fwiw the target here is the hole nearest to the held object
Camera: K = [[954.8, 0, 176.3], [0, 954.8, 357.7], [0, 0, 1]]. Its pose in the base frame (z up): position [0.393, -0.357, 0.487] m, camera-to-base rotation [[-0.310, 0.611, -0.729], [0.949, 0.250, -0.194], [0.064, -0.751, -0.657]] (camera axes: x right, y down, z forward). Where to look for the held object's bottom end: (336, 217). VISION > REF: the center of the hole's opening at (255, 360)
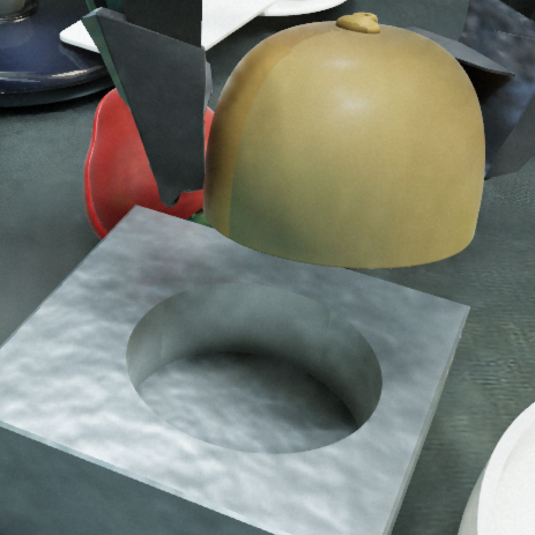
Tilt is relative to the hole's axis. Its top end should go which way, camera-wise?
Toward the camera.
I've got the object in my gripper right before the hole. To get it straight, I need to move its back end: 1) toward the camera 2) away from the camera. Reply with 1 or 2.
1
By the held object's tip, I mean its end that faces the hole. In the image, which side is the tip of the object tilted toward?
Right
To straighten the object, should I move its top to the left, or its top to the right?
Top to the right
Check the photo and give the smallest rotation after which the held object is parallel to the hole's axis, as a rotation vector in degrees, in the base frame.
[-5, 10, 0]
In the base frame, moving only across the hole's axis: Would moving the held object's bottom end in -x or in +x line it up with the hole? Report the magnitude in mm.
-x, 1.5 mm
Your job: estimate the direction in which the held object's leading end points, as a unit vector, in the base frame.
[0.18, 0.09, -0.98]
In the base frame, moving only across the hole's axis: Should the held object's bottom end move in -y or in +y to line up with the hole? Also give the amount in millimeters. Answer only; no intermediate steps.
-y, 10.5 mm
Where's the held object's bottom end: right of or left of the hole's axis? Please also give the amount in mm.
right, 10.3 mm
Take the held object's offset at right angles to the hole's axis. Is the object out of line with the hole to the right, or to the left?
right
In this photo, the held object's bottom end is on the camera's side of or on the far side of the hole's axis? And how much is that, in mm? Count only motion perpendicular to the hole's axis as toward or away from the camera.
camera's side, 2.8 mm
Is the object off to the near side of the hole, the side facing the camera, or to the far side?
near
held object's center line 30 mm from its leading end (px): (358, 39)
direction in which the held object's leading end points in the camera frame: [-0.03, 0.87, 0.50]
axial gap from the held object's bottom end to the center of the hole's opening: 37.6 mm
